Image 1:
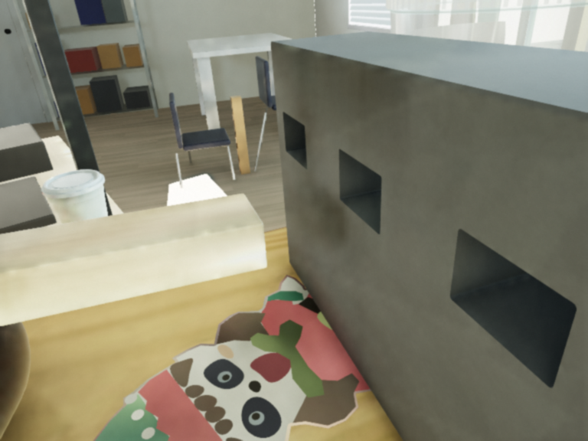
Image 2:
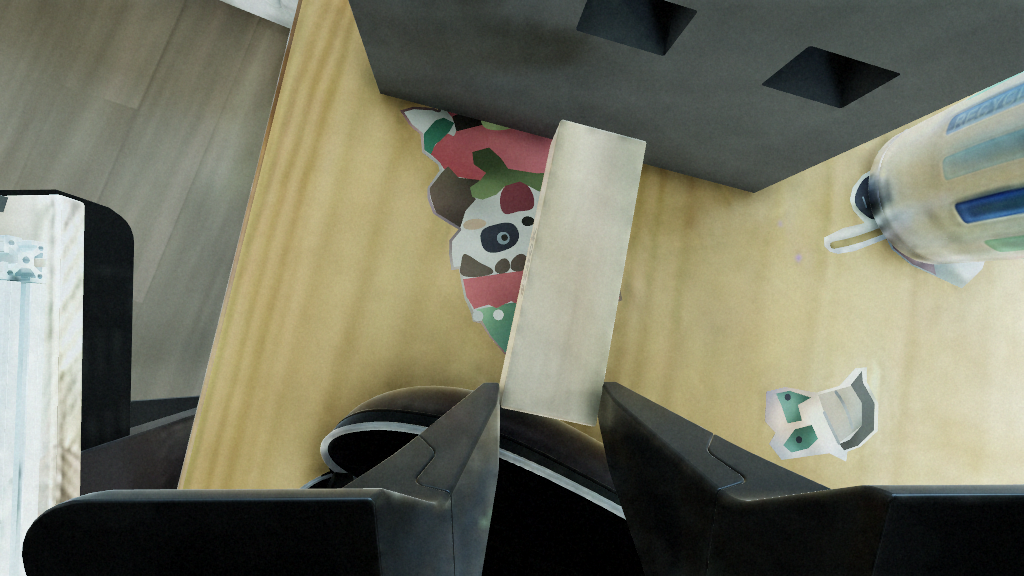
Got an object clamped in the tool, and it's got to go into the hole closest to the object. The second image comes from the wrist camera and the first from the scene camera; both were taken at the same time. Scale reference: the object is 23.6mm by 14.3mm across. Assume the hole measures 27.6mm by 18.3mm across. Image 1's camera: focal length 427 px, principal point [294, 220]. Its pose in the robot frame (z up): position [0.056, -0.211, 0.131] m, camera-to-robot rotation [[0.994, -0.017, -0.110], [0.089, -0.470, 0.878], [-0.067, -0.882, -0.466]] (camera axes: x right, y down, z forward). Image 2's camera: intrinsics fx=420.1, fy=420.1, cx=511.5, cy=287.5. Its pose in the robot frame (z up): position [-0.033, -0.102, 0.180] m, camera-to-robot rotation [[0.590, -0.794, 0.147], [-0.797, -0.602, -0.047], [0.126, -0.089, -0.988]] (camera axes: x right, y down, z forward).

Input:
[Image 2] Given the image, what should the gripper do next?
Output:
Move the object 3.4 mm right and 5.8 mm closer to the camera. Then slide it straight in.
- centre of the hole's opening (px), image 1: [358, 189]
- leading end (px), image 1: [255, 228]
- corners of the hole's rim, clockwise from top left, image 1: [338, 148], [381, 176], [380, 235], [339, 199]
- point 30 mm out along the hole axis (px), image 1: [264, 209]
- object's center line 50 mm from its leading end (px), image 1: [72, 263]
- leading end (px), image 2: [596, 142]
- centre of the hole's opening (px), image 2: [632, 21]
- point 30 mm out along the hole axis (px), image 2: [612, 123]
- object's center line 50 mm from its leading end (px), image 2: [562, 317]
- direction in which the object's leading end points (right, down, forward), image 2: [0.21, -0.97, 0.14]
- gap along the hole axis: 32.9 mm
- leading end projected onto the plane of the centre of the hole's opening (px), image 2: [617, 35]
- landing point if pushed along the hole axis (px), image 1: [355, 206]
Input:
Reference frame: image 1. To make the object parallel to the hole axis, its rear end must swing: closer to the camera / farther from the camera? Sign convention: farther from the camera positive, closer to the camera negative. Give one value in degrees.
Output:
+1
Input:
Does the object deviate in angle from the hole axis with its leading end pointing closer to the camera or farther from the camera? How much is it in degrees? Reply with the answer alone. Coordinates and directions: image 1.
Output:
farther, 1 deg
